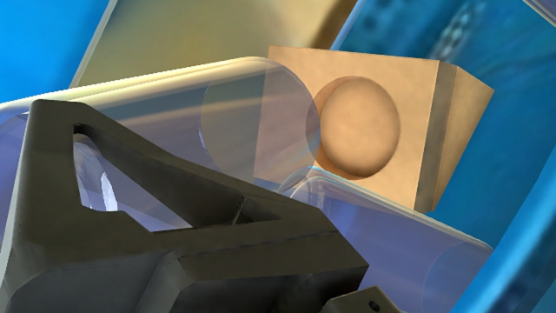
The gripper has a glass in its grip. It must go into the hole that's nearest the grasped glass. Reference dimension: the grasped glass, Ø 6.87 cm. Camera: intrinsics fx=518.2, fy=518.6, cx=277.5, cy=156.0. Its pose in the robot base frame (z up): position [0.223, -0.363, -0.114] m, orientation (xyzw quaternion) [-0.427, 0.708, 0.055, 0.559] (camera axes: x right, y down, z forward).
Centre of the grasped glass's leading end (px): (256, 127)
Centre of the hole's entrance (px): (350, 128)
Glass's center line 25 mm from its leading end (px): (229, 137)
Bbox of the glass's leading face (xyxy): [198, 56, 321, 193]
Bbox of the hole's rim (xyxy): [305, 75, 400, 180]
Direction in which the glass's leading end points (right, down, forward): [0.45, -0.24, 0.86]
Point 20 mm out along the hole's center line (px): (337, 128)
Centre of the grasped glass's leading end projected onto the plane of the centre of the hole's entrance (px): (367, 124)
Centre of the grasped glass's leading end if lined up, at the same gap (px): (235, 132)
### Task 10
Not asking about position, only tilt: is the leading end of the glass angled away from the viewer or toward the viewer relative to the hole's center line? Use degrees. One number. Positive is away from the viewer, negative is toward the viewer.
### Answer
7.0
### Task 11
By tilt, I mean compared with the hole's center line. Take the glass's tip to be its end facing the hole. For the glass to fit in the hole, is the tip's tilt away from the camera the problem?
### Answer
Yes
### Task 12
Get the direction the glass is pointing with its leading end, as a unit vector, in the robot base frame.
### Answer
[0.80, 0.09, -0.60]
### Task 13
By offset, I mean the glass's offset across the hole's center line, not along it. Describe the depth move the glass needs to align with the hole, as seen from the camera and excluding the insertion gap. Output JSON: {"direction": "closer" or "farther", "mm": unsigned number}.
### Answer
{"direction": "farther", "mm": 13.2}
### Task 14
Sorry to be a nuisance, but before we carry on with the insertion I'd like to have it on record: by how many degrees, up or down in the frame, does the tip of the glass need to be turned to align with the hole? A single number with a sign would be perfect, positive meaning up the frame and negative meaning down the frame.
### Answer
-10.2°
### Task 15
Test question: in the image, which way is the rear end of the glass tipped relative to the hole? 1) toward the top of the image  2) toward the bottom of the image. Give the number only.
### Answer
2
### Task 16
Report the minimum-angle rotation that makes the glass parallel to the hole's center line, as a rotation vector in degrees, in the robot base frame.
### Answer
[0, 12, 2]
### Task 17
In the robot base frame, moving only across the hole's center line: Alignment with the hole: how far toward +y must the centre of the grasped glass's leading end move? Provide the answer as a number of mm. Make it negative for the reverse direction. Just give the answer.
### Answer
11.4
